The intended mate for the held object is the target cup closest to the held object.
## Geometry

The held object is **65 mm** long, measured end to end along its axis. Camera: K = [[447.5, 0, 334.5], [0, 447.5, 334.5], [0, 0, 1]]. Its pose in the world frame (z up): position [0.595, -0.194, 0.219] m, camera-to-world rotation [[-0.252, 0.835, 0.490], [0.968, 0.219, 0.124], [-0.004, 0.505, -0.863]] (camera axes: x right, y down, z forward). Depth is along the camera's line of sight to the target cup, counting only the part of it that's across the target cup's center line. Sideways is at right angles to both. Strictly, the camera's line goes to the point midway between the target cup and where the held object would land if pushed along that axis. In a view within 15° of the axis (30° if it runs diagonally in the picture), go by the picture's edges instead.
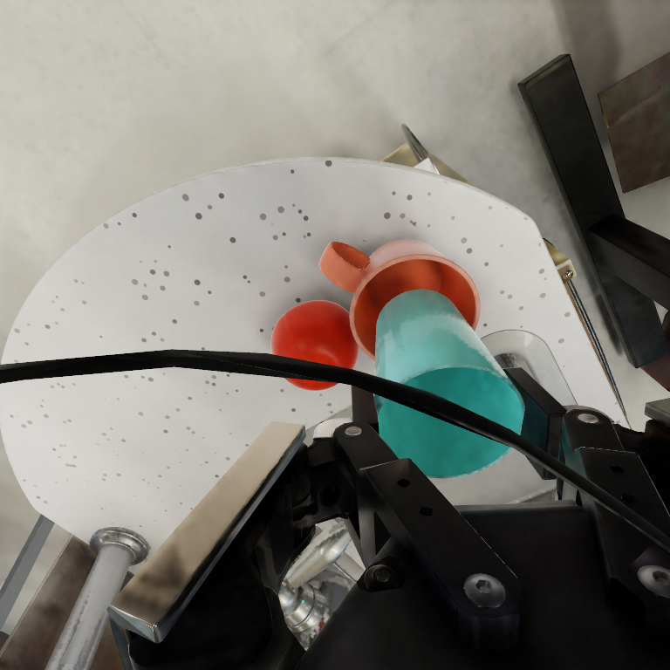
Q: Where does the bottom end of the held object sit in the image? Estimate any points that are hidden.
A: (417,325)
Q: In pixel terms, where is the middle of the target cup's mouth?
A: (414,316)
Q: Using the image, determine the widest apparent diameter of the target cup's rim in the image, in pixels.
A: 122
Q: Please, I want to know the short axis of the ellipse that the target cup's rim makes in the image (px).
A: 105
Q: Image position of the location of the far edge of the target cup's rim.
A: (429,364)
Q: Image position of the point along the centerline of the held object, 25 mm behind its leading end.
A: (426,357)
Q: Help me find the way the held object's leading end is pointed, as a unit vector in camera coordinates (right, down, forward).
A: [0.01, -0.52, 0.86]
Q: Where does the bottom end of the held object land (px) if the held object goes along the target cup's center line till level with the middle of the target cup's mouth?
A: (416,323)
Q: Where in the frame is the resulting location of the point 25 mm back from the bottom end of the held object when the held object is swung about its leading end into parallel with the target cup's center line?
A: (427,356)
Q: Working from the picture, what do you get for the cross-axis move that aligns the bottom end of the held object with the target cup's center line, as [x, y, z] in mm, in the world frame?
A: [-2.9, -2.1, 0.0]
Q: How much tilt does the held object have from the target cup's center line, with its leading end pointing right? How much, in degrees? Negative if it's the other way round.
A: 1
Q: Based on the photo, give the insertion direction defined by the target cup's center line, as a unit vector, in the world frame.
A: [0.00, 0.00, -1.00]
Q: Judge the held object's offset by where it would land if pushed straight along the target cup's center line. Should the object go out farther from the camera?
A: No
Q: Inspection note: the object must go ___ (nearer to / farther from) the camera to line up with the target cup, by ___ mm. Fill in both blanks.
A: Nearer to, 4 mm
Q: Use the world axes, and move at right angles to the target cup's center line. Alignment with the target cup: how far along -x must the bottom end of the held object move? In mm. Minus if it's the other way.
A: 3
